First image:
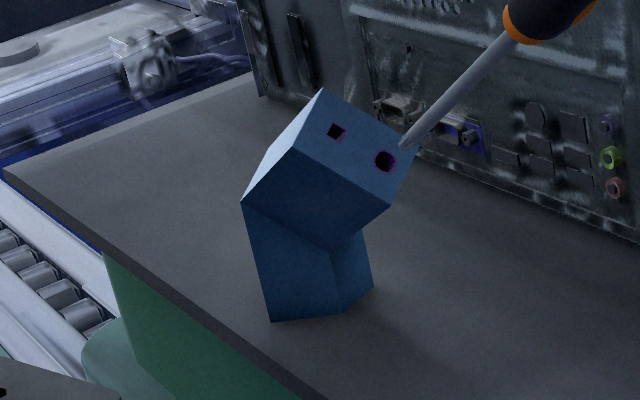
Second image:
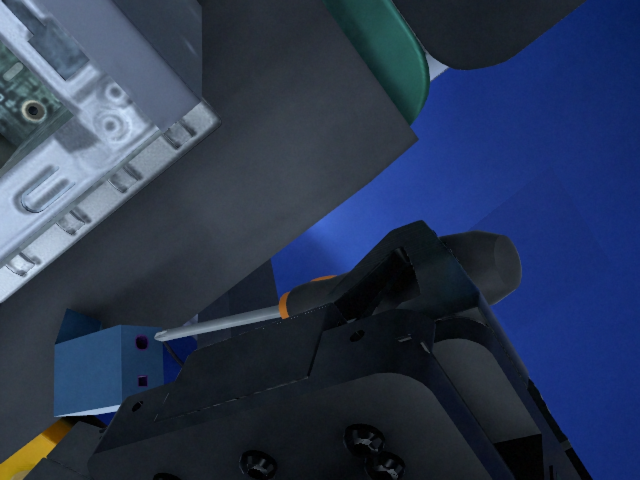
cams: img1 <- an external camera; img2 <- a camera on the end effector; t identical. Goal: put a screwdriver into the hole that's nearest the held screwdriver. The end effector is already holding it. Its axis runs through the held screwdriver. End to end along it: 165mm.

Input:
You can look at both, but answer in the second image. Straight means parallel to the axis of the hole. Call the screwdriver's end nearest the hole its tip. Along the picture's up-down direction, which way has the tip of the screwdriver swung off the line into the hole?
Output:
Upward
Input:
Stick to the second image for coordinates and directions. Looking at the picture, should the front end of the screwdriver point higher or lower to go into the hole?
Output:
lower
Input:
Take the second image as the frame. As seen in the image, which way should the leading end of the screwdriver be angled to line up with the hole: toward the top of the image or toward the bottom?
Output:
bottom
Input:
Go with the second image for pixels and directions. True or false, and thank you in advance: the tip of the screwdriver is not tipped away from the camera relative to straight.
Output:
False
